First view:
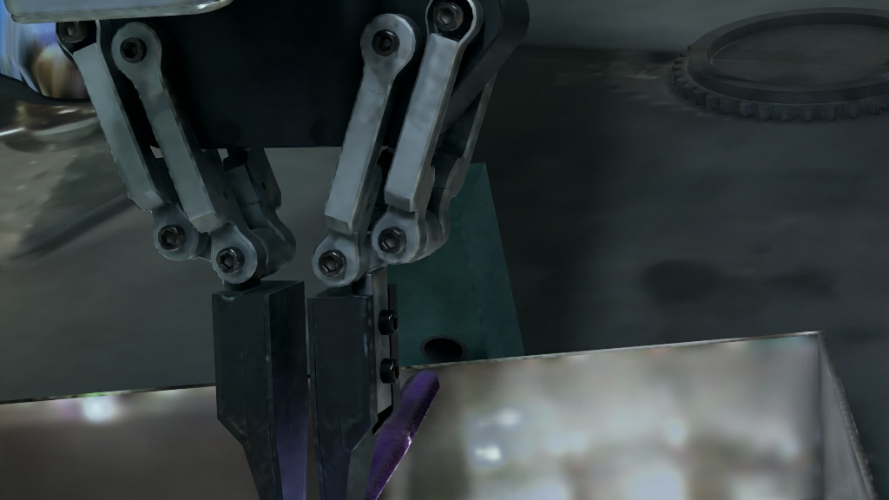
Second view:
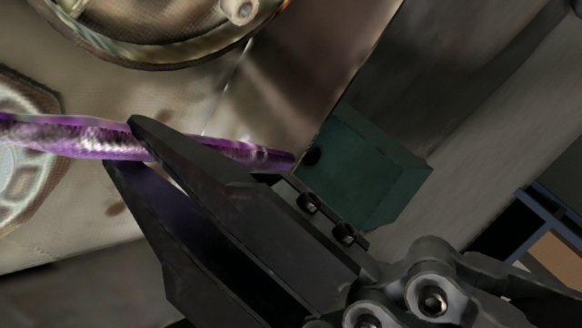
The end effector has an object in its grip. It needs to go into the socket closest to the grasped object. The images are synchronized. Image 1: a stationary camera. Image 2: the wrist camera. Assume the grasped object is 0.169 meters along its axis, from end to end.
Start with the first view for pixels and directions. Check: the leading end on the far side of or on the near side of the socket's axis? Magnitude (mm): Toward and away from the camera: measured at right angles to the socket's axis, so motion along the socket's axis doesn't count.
3.3 mm to the near side
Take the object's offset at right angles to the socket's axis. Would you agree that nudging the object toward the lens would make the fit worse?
Yes
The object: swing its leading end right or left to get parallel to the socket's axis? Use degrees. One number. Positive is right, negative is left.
-5
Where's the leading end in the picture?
x=429, y=374
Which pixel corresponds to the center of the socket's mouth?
x=443, y=350
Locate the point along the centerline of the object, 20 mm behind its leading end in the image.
x=406, y=412
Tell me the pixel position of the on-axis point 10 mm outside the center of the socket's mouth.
x=436, y=368
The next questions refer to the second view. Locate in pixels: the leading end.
x=292, y=162
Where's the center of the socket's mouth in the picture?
x=311, y=156
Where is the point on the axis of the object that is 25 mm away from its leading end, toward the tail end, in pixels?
x=258, y=159
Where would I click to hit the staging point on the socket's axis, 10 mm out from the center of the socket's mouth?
x=299, y=156
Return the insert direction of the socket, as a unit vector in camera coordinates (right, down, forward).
[0.53, 0.01, 0.85]
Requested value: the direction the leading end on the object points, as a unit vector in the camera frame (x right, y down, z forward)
[0.46, 0.05, 0.89]
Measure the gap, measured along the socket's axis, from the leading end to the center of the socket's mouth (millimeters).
18.9
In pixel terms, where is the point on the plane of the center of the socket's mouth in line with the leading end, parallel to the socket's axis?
x=316, y=163
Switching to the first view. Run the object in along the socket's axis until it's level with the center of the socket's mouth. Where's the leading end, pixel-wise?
x=443, y=338
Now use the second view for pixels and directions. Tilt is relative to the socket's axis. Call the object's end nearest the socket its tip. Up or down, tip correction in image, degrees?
Up 3°
